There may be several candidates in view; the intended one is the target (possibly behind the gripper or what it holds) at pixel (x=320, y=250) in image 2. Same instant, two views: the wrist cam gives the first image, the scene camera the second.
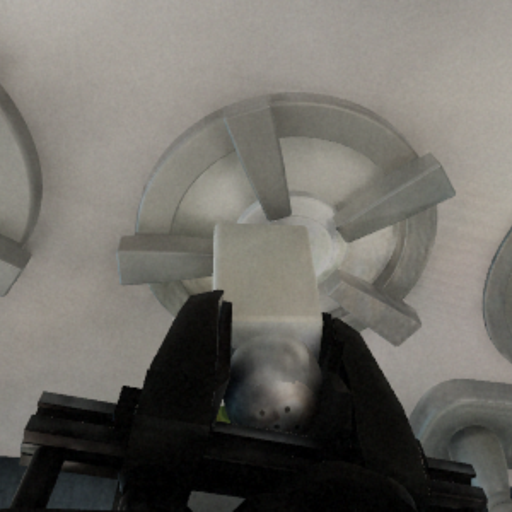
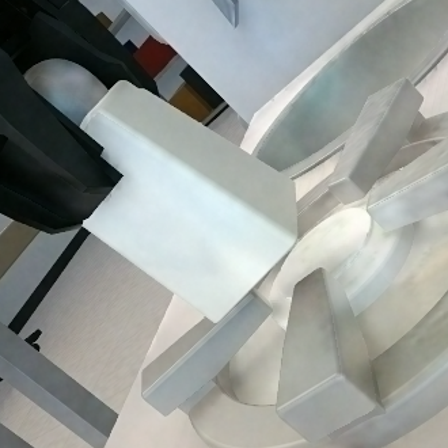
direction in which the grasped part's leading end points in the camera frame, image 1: [-0.08, -0.33, 0.94]
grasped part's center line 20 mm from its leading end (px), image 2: [198, 211]
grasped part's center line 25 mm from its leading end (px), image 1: [262, 301]

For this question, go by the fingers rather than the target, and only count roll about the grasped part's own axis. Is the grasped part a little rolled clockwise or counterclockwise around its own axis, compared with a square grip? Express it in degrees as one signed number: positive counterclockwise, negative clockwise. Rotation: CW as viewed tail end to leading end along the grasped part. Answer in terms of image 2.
+12
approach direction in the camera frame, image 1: [-0.10, -0.48, 0.87]

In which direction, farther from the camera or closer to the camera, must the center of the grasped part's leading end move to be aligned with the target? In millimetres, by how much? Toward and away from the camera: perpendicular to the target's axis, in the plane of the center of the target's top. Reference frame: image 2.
12 mm farther
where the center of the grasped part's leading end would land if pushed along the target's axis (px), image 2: [301, 293]
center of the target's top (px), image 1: [292, 253]

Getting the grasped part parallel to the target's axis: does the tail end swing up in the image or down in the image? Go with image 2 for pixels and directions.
up

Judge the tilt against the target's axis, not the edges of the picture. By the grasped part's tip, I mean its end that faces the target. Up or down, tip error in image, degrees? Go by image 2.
Up 9°
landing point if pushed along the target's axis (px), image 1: [256, 237]
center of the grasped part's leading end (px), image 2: [256, 251]

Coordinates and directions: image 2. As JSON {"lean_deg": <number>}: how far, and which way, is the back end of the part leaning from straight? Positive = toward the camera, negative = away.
{"lean_deg": -2}

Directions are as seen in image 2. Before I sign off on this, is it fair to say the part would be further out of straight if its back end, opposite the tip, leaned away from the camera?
Yes
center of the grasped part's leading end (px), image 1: [259, 265]

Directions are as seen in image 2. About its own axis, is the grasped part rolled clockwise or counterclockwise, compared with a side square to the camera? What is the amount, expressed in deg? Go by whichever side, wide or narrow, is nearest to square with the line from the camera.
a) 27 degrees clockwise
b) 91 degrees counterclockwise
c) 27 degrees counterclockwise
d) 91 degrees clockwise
a

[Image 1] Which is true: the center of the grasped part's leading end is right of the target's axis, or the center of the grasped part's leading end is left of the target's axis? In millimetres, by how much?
14 mm left

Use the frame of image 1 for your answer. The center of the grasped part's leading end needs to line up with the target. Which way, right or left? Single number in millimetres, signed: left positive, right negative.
-14

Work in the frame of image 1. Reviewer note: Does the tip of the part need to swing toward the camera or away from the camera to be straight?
The tip needs to swing 9° toward the camera.
